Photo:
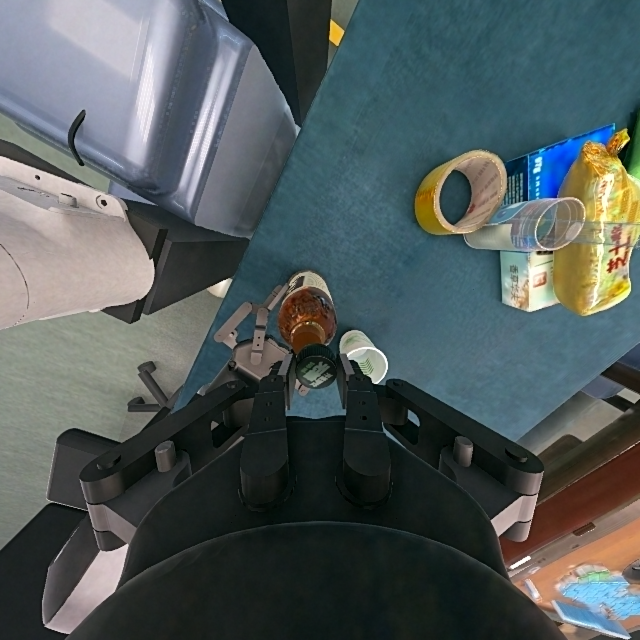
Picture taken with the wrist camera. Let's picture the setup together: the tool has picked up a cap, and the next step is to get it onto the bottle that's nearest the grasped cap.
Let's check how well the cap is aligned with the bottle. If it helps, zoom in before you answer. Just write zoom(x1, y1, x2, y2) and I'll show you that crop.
zoom(270, 300, 370, 400)
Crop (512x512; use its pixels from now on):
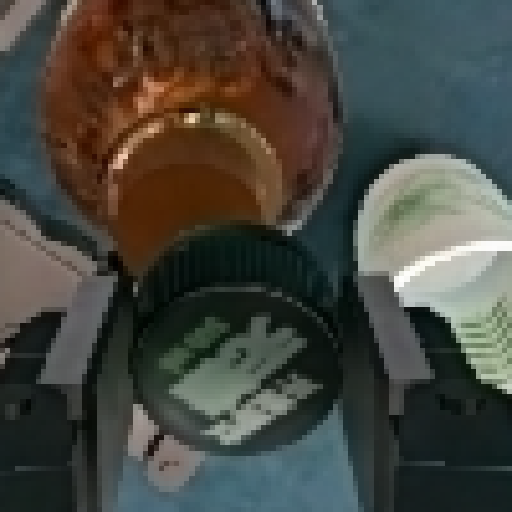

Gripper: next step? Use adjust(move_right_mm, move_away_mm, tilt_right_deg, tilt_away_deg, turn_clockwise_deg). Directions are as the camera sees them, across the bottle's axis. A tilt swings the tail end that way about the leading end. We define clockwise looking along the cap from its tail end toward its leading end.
adjust(-7.7, -4.5, 0, -2, 0)
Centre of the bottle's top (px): [189, 232]
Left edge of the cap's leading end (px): [134, 305]
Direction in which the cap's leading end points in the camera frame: [-0.02, -0.40, 0.92]
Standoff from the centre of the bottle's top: 16 mm
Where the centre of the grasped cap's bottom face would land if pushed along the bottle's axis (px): [235, 257]
